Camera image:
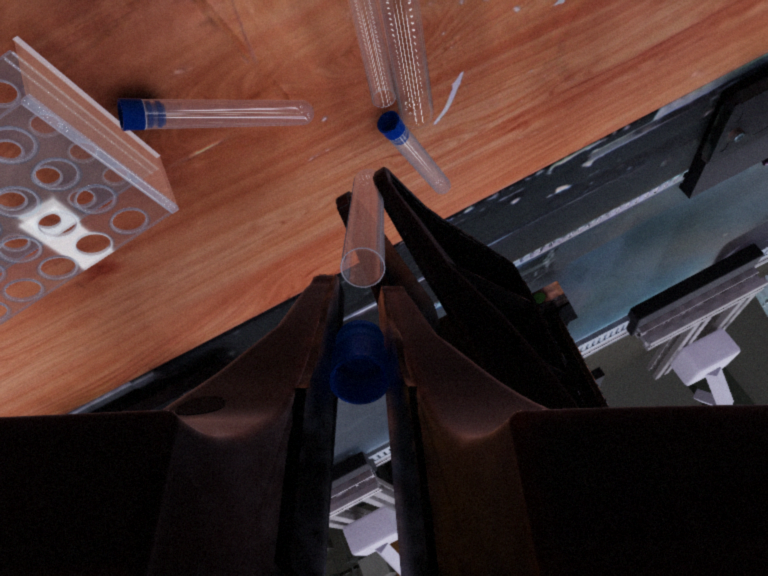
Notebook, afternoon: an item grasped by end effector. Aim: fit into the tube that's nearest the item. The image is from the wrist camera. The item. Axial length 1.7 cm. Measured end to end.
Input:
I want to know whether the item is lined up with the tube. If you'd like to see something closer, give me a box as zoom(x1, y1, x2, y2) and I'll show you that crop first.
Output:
zoom(260, 180, 470, 390)
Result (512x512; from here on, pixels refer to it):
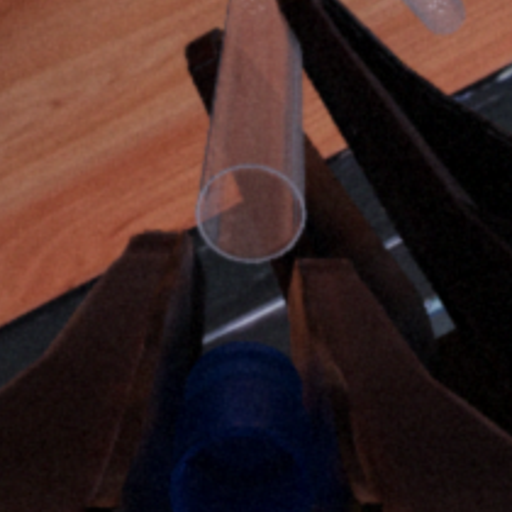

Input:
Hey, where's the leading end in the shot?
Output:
[244, 381]

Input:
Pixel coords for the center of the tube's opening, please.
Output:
[250, 214]

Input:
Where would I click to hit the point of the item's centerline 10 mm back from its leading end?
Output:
[243, 443]

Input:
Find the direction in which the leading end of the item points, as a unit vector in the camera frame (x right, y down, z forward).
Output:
[-0.03, -0.48, 0.88]

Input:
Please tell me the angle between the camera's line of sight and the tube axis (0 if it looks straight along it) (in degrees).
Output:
27

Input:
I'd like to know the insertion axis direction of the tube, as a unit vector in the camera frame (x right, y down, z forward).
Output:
[0.00, -0.48, 0.88]

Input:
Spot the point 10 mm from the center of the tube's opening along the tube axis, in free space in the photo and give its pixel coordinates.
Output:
[247, 257]

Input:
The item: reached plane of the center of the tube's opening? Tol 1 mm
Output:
no

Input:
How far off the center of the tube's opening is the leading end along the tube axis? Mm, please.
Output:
26 mm

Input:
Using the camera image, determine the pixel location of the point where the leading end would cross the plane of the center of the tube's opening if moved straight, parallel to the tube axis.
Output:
[252, 253]

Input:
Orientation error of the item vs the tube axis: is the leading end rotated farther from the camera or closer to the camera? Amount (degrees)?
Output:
0 degrees

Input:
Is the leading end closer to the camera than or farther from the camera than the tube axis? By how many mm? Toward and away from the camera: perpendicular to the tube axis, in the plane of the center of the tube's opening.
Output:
5 mm farther

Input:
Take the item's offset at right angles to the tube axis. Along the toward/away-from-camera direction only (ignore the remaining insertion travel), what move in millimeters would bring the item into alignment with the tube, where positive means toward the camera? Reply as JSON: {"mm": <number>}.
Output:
{"mm": 5}

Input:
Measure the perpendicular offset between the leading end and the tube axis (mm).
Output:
5
